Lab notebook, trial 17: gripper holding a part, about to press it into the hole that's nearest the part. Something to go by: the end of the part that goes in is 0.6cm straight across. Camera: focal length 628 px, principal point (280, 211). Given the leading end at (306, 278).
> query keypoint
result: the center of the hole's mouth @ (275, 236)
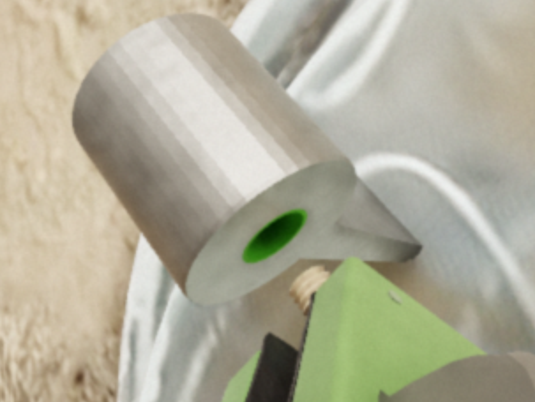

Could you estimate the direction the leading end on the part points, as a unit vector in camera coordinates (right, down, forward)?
[-0.57, -0.70, 0.43]
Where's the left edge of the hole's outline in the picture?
(248, 258)
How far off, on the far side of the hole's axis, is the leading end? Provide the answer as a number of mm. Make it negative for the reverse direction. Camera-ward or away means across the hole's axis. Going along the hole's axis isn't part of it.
4
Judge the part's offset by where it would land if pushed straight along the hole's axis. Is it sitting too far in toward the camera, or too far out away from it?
Too far out away from it
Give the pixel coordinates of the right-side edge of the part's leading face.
(324, 263)
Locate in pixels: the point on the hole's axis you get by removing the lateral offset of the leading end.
(301, 269)
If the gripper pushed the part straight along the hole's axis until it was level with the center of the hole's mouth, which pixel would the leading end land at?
(281, 247)
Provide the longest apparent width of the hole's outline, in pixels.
70 px
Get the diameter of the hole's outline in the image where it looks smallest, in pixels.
25 px
